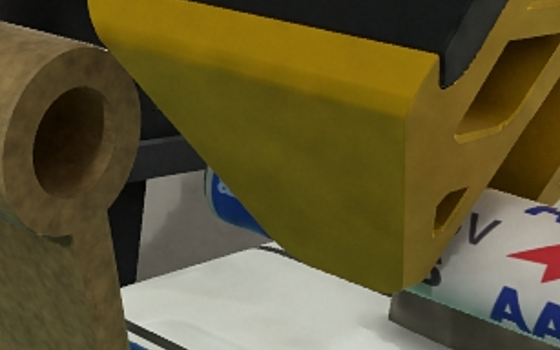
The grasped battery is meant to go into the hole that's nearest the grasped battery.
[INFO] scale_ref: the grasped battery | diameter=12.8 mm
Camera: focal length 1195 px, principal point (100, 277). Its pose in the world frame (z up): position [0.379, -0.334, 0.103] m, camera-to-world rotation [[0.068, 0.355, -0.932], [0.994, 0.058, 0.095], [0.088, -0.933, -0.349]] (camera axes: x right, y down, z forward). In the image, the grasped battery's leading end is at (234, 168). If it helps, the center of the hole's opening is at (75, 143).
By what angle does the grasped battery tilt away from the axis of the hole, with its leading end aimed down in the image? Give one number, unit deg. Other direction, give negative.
-1
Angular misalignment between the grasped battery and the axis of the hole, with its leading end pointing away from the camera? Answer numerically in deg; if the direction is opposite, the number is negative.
0
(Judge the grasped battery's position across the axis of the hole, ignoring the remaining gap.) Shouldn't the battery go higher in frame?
No
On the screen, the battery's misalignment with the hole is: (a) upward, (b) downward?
(a) upward
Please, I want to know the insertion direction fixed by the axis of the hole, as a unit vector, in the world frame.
[-0.74, -0.67, 0.00]
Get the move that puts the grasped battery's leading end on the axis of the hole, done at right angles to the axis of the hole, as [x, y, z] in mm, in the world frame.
[2.3, -2.6, -2.2]
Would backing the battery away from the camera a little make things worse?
Yes
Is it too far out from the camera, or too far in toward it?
Too far out from the camera, 2.6 mm.
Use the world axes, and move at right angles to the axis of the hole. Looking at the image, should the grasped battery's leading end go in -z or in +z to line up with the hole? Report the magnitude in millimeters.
2.2 mm -z
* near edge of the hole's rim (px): (36, 131)
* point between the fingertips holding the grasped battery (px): (412, 262)
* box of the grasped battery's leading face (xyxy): [199, 116, 267, 219]
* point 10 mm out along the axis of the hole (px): (131, 162)
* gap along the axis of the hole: 23.3 mm
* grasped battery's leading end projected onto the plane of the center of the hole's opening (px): (95, 124)
